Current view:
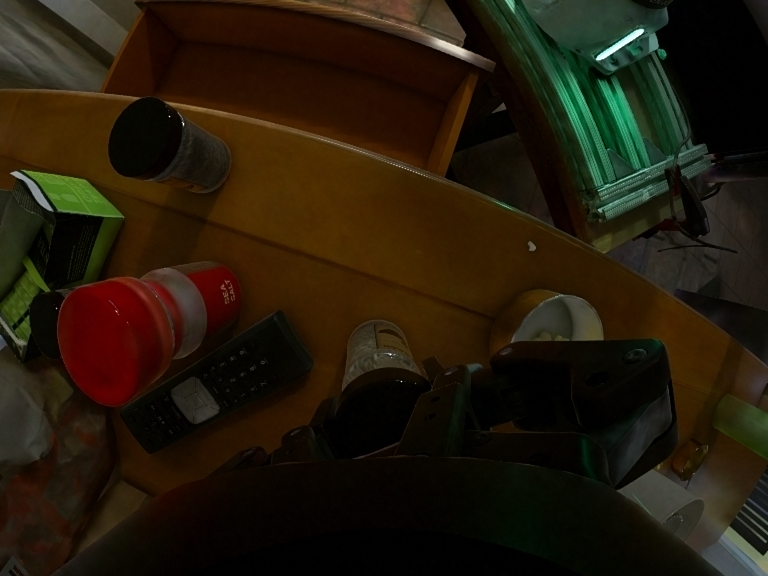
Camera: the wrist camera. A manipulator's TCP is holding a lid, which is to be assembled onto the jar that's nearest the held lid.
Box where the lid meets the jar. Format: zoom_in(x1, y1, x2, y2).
zoom_in(300, 280, 520, 500)
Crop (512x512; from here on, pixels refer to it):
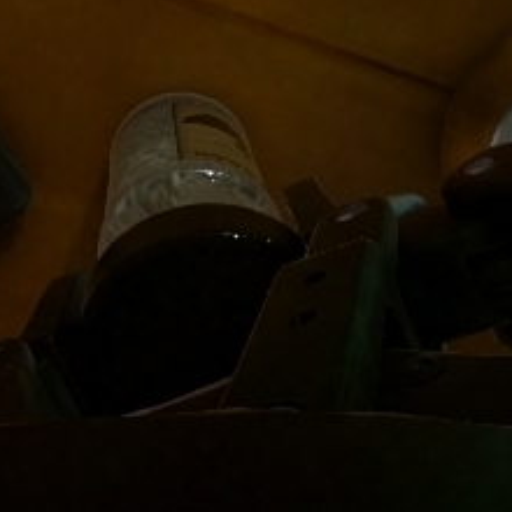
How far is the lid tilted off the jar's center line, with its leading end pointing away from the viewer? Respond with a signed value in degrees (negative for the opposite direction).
+1
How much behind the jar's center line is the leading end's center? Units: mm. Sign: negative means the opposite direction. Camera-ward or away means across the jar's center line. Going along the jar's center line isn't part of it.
-7.5
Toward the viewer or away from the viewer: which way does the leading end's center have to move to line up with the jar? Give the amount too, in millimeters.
Away, 7.5 mm
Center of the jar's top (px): (194, 260)
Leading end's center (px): (207, 315)
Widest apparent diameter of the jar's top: 190 px
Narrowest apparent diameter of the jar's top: 167 px
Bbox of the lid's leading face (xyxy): [83, 202, 329, 412]
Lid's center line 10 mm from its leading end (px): (210, 344)
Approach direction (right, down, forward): [-0.06, -0.15, 0.99]
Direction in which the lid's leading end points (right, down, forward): [-0.05, -0.14, 0.99]
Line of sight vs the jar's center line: 27°
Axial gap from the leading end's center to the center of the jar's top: 38.2 mm
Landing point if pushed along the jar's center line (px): (194, 230)
